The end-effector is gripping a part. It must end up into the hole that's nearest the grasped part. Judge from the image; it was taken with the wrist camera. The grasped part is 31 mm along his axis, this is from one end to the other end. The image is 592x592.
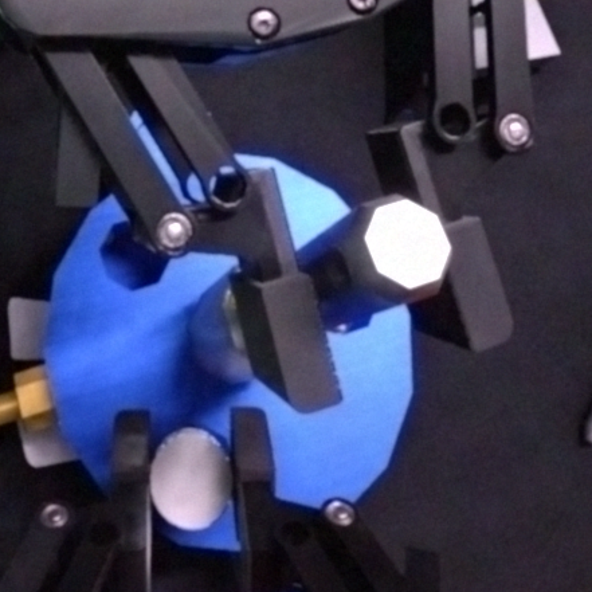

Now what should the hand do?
Swing the part's back end 7.5° right, pivoting on its leading end. Move the part 2.1 mm right. Then slide it straight in.
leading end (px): (189, 468)
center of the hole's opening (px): (196, 466)
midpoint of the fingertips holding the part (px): (190, 444)
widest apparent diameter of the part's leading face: 83 px
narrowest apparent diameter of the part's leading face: 73 px
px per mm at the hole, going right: 4.0
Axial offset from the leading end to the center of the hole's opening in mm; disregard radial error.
Unclear from nearly end-on: roughly 0 to 22 mm. A look from the side would help.
